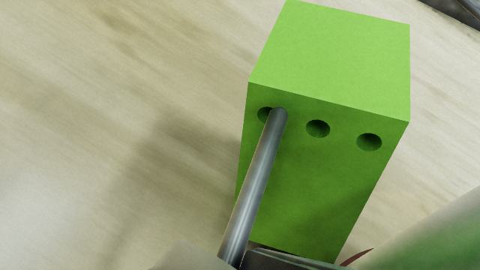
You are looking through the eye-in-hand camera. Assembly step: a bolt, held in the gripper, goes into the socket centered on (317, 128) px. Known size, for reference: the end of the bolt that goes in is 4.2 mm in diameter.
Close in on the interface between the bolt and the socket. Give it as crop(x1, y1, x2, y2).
crop(170, 20, 370, 220)
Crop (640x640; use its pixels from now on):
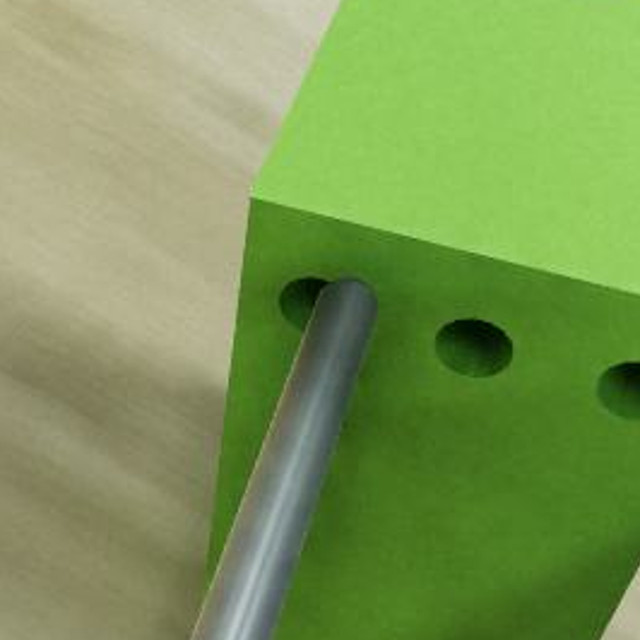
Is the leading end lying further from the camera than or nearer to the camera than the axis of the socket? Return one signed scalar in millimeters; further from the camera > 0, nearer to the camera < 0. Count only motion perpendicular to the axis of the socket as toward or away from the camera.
-3
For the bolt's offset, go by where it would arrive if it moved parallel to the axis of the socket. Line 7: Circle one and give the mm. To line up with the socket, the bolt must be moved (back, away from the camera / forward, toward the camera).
Back, away from the camera, 3 mm
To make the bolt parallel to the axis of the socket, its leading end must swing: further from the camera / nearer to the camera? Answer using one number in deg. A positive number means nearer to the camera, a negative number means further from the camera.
-4
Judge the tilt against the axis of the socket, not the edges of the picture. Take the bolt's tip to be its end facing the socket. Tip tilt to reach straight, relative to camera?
4° away from the camera.
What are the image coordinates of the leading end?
[352, 293]
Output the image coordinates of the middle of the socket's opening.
[473, 348]
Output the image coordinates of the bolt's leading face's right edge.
[382, 301]
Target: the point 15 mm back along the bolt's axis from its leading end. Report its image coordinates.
[295, 456]
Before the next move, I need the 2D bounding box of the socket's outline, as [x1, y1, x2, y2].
[433, 318, 514, 377]
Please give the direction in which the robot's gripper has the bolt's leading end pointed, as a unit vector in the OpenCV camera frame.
[0.30, -0.71, 0.64]
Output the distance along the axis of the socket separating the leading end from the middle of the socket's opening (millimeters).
1
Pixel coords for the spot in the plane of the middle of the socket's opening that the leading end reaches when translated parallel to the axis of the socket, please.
[355, 283]
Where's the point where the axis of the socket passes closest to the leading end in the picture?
[471, 359]
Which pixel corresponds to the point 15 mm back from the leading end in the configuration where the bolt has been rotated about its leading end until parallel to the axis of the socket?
[298, 447]
